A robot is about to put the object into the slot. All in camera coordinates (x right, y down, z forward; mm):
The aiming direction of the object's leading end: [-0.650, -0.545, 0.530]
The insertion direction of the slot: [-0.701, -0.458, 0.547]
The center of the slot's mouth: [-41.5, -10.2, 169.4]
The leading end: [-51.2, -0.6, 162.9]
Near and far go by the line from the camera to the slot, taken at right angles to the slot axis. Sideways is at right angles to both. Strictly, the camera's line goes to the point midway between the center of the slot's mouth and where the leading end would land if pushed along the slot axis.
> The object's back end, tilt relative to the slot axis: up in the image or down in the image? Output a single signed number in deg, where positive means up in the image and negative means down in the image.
-6
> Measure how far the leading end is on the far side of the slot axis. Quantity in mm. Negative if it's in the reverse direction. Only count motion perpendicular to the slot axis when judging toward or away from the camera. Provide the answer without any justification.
-4.5
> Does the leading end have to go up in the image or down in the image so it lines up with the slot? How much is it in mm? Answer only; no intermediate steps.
14.4 mm up
